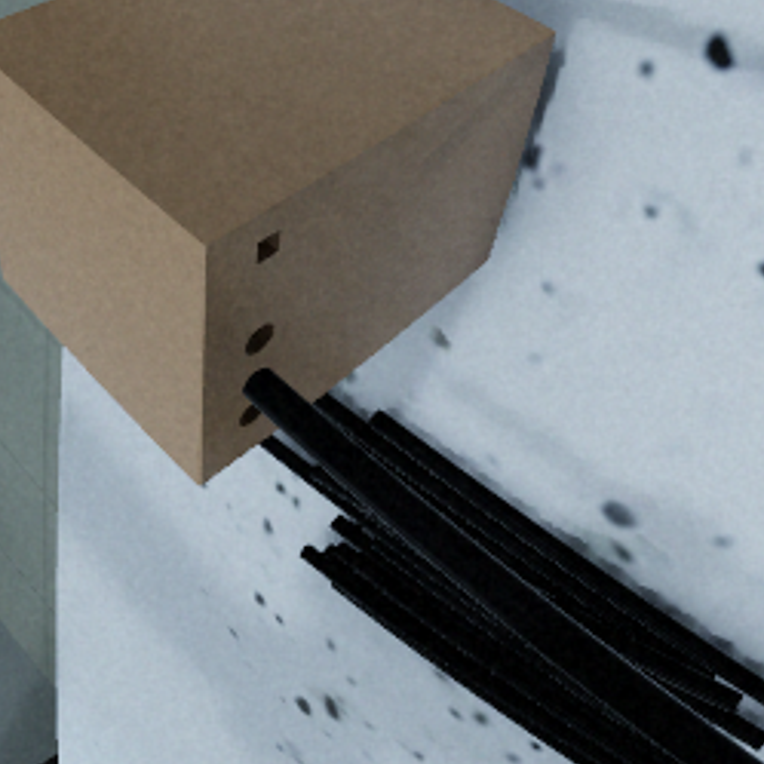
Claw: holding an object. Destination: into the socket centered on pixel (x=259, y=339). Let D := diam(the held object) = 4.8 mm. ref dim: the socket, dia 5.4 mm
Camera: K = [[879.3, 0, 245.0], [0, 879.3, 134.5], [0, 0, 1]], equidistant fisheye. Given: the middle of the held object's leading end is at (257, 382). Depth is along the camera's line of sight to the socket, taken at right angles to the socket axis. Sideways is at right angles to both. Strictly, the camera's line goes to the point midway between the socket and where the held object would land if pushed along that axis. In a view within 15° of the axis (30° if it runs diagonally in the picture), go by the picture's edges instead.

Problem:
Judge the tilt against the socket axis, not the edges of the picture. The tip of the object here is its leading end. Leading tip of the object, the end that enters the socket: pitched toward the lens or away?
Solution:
Away
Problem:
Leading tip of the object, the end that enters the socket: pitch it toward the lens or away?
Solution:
Toward the lens
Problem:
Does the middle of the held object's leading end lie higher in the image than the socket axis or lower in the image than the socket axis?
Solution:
lower
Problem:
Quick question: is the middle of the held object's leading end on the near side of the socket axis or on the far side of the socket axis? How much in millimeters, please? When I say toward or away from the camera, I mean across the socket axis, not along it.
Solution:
5.2 mm to the near side
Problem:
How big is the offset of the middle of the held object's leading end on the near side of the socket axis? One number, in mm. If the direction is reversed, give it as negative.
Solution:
5.2
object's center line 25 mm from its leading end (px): (397, 505)
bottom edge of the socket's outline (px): (246, 354)
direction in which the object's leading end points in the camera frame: [-0.62, -0.40, 0.68]
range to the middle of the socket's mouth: 12.0 cm
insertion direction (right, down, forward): [-0.68, -0.48, 0.56]
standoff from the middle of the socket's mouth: 6.3 mm
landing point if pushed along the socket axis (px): (224, 353)
